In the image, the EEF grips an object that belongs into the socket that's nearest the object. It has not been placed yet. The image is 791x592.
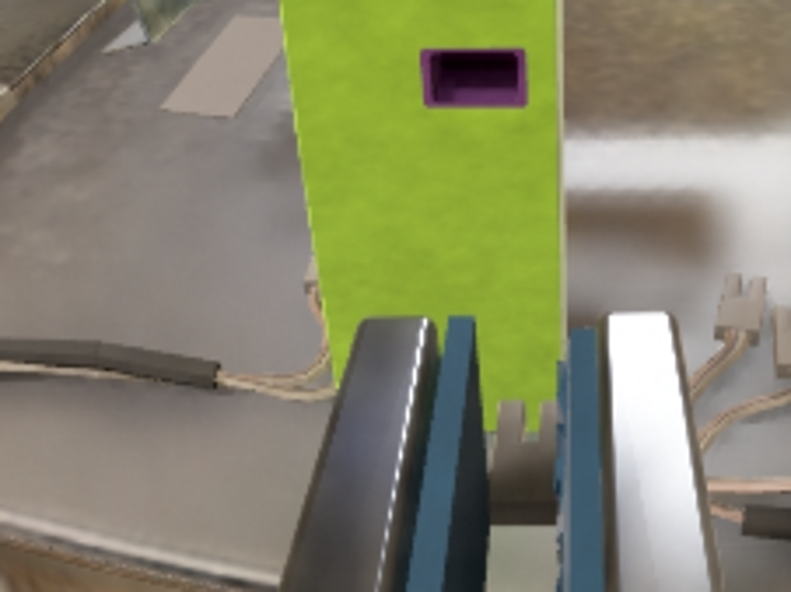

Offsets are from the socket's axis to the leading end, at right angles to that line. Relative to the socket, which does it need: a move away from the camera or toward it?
toward

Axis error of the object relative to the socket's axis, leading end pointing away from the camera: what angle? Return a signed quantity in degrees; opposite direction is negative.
+3

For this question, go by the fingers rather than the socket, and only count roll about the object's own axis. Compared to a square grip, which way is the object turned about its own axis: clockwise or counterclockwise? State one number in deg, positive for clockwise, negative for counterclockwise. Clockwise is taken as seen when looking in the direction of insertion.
0
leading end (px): (534, 412)
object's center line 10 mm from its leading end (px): (528, 489)
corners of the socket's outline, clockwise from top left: (428, 53), (517, 52), (518, 102), (432, 102)
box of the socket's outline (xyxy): [428, 52, 518, 102]
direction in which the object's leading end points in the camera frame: [0.04, -0.43, 0.90]
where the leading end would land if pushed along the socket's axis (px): (546, 196)
